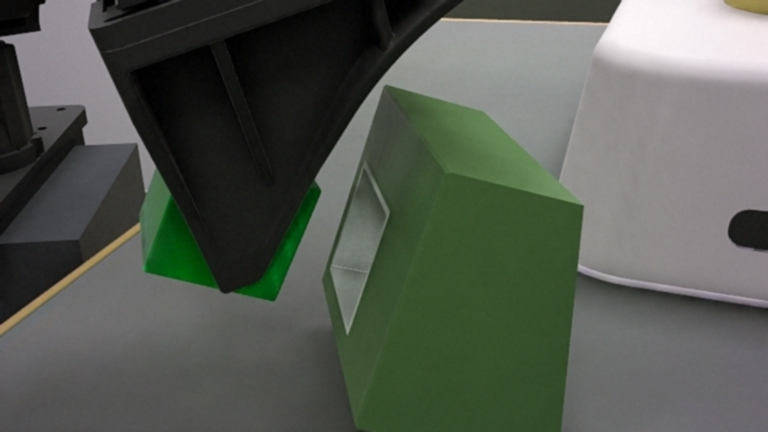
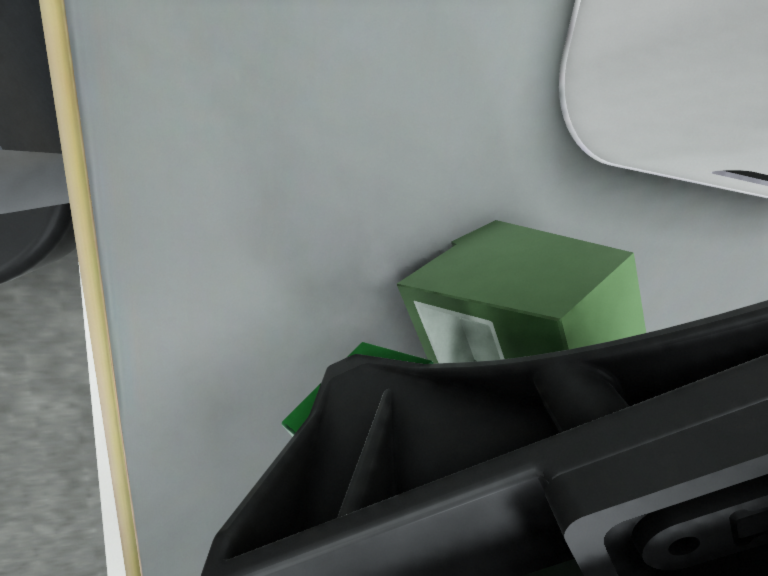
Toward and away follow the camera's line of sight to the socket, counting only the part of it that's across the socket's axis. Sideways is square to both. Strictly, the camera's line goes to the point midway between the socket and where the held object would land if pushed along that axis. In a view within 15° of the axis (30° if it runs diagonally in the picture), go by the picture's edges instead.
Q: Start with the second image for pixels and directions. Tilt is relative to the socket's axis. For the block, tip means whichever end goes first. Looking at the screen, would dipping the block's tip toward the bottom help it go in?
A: Yes
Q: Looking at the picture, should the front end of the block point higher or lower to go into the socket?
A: lower
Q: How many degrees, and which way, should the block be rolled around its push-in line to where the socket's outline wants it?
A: 2° clockwise.
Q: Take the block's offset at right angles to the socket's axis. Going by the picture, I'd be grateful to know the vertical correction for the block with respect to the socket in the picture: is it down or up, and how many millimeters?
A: Down, 1.8 mm
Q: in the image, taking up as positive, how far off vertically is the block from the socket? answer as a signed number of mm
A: +1.8 mm
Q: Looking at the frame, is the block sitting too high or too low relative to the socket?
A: Too high
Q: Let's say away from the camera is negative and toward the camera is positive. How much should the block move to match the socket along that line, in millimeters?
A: -3.0 mm
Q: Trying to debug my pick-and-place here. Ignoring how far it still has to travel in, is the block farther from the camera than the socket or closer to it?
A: Closer
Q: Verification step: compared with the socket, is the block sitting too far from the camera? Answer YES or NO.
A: NO
